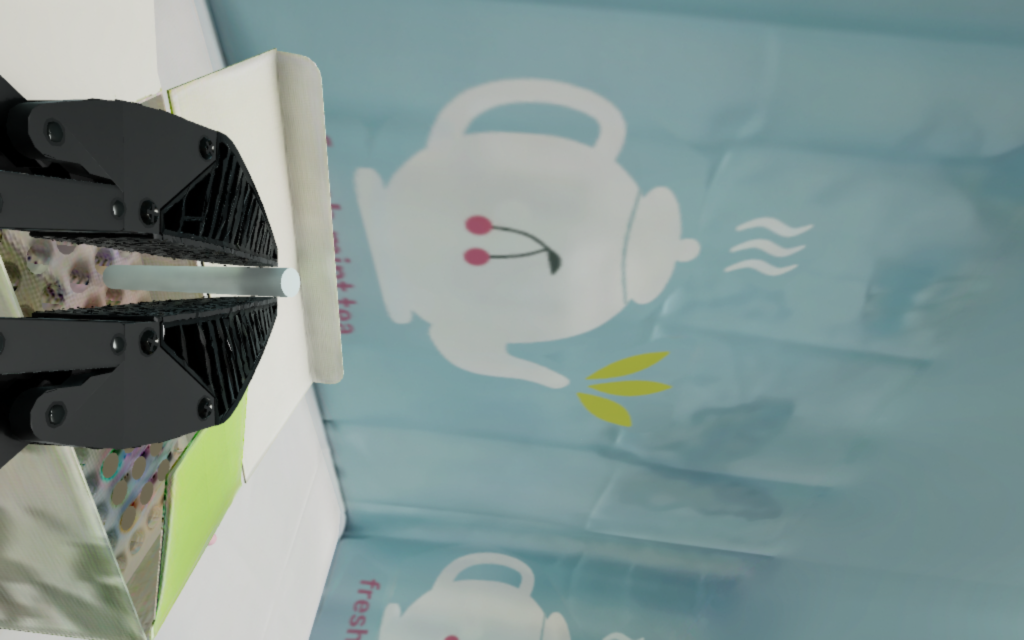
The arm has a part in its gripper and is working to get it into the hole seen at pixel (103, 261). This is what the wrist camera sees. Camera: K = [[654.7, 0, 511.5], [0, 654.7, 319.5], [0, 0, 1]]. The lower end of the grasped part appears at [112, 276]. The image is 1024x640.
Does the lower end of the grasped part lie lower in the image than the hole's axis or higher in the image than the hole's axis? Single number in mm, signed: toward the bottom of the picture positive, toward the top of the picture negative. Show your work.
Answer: Leading end at [112, 276], hole at [103, 261]
Gap along the axis ≈ 3.7 mm
Pushed straight in, it lands at [101, 275]
Its miss has a component of 14.5 px toward the bottom of the picture
Scale that way ≈ 3.05 px/mm
Offset = 14.5 / 3.05 = 4.8 mm
Answer: 4.8
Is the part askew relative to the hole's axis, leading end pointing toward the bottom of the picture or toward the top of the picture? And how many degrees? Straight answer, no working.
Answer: 3 degrees down
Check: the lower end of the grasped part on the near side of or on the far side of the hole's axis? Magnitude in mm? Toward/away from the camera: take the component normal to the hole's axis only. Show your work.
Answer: Leading end at [112, 276], hole at [103, 261]
Gap along the axis ≈ 3.7 mm
Pushed straight in, it lands at [101, 275]
Its miss has a component of 0.5 px to the near side
Scale that way ≈ 2.0 px/mm
Offset = 0.5 / 2.0 = 0.2 mm
Answer: 0.2 mm to the near side
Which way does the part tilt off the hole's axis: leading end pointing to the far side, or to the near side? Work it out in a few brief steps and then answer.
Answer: If it were straight, the part would be seen about 57° from end-on
It's seen about 39° from end-on
Its tail end leans 57 - 39 = 18° to the near side, so its leading end points to the far side
Answer: far side
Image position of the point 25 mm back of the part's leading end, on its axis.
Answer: [170, 278]
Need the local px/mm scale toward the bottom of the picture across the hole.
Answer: 3.1
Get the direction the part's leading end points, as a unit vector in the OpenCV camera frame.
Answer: [-0.94, -0.05, 0.34]
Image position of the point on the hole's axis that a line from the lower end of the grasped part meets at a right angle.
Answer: [114, 262]
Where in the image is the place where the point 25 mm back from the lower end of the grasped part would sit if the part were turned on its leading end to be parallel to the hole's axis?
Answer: [187, 285]
